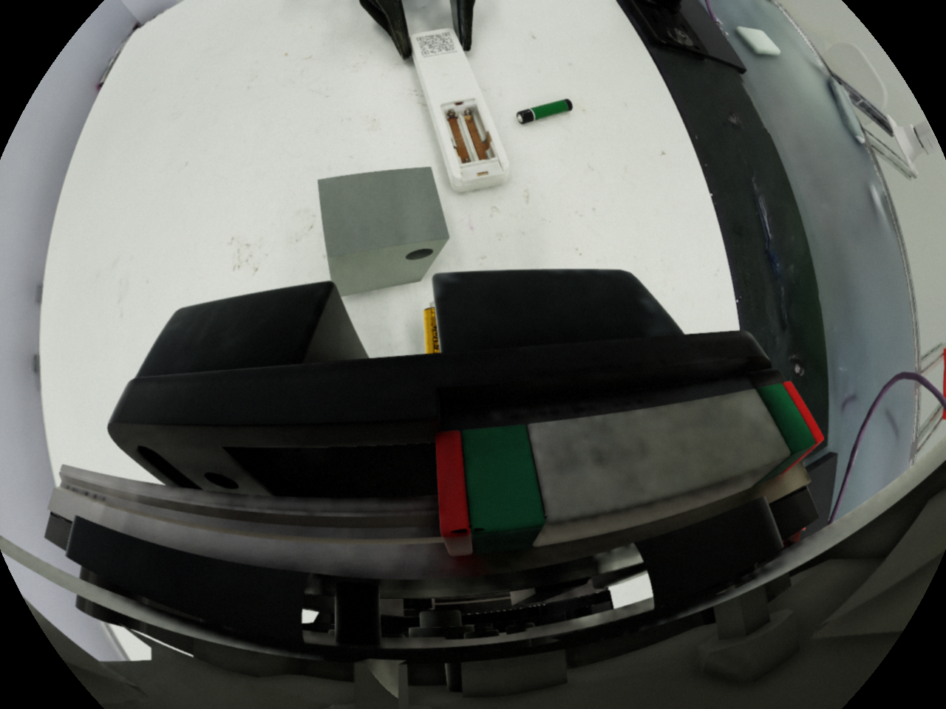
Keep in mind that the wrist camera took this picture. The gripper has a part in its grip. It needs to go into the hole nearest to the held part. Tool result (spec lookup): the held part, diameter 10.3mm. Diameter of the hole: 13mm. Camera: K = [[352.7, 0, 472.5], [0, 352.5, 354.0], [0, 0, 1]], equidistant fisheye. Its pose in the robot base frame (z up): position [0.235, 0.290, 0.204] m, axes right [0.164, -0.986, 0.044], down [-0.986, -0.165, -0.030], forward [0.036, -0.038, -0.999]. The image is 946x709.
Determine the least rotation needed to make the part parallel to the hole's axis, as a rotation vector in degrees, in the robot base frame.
[2, -4, 10]
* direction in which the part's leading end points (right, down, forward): [-0.07, -0.99, 0.11]
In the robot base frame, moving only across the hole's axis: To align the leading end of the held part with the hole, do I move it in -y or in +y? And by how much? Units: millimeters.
+y, 0.5 mm
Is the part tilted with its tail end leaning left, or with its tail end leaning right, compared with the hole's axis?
left
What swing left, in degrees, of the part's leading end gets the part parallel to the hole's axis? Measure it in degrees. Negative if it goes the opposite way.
10
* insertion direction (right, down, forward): [-0.25, -0.97, 0.02]
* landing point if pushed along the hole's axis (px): [421, 255]
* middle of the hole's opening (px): [419, 254]
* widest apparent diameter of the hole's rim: 28 px
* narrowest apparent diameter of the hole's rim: 9 px
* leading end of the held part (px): [434, 309]
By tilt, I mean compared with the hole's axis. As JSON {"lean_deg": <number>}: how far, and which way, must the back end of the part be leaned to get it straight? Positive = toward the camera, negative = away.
{"lean_deg": -5}
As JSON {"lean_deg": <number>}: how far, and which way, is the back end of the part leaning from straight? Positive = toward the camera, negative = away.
{"lean_deg": 5}
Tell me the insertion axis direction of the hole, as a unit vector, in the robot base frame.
[0.91, 0.40, 0.00]
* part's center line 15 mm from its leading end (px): [436, 342]
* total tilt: 11 degrees
